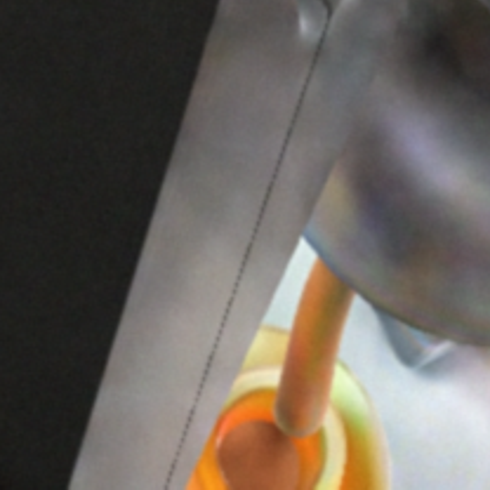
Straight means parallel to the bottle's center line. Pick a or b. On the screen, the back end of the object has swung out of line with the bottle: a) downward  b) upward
b
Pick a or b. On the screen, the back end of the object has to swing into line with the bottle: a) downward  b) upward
a
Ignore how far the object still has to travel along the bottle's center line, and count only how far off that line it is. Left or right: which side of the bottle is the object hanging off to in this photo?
right
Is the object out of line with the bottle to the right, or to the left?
right
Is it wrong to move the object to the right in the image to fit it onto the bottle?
Yes
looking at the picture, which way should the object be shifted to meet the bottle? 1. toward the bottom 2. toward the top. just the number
1
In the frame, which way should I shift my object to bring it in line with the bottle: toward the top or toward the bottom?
bottom
